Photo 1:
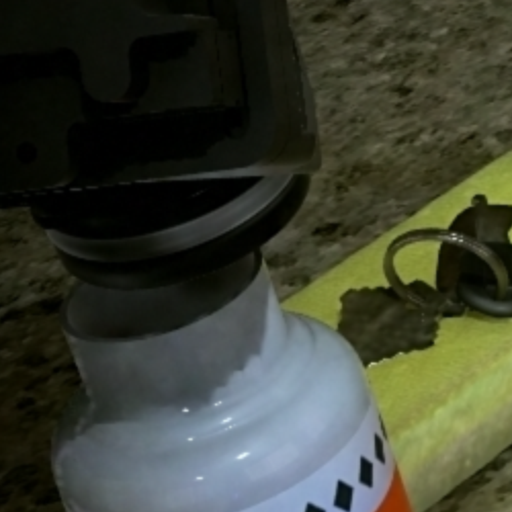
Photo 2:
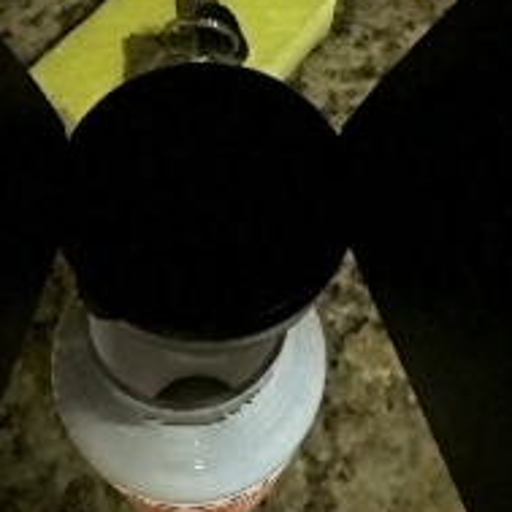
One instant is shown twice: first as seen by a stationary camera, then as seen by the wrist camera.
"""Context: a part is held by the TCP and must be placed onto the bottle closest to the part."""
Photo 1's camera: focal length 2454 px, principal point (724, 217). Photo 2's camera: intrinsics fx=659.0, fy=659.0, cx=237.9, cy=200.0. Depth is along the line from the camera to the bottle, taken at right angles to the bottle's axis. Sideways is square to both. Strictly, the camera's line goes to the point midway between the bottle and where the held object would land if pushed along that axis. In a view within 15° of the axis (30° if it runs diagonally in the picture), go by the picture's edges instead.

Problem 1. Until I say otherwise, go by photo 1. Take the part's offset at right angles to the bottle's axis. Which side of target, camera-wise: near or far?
Far.
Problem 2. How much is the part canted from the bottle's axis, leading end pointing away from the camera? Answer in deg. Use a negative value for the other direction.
6
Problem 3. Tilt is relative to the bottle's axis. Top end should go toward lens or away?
away
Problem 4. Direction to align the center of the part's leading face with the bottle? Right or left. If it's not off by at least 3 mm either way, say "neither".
left
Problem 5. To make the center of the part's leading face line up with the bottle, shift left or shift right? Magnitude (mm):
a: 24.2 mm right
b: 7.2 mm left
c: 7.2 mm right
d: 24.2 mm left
b
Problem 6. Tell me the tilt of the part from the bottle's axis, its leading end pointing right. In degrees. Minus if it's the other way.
2
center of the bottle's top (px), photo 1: (160, 285)
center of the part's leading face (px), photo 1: (185, 210)
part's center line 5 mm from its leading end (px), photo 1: (174, 184)
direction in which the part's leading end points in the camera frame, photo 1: [0.20, 0.80, 0.56]
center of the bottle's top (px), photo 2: (185, 304)
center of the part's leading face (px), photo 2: (205, 222)
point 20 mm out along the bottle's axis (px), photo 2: (180, 246)
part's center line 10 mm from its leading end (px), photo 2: (206, 196)
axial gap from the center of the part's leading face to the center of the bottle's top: 6.7 mm
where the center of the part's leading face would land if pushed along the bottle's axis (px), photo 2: (206, 242)
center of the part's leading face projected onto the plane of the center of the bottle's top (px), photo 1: (198, 248)
